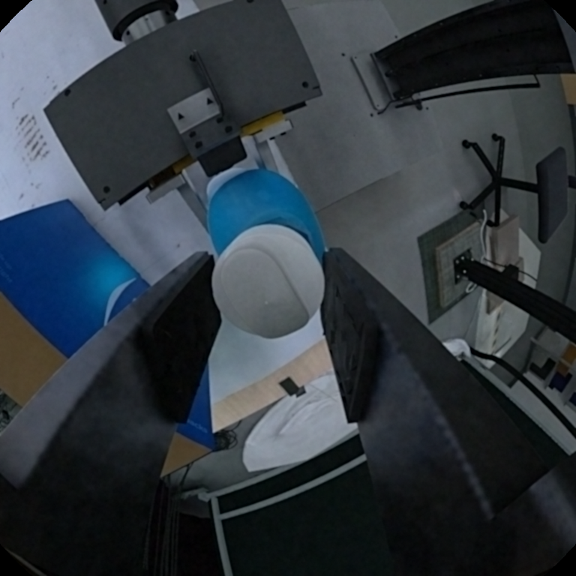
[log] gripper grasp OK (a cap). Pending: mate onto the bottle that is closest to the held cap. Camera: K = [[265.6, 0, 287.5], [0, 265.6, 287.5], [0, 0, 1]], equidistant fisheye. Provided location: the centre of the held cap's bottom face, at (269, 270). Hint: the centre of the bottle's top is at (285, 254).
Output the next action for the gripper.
Swing the cap's back end 15° right, pivoting on its leading end. Move the cap 9 mm right. Then guide it straight on.
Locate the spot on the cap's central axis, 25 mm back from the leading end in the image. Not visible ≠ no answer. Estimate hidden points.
(266, 303)
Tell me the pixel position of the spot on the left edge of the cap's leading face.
(224, 271)
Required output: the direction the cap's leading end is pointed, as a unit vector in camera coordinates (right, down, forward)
[-0.02, -0.39, 0.92]
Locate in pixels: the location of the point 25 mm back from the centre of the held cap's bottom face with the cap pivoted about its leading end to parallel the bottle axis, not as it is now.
(291, 304)
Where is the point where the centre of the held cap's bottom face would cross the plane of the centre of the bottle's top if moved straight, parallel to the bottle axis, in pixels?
(262, 259)
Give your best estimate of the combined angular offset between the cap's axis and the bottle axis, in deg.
15°
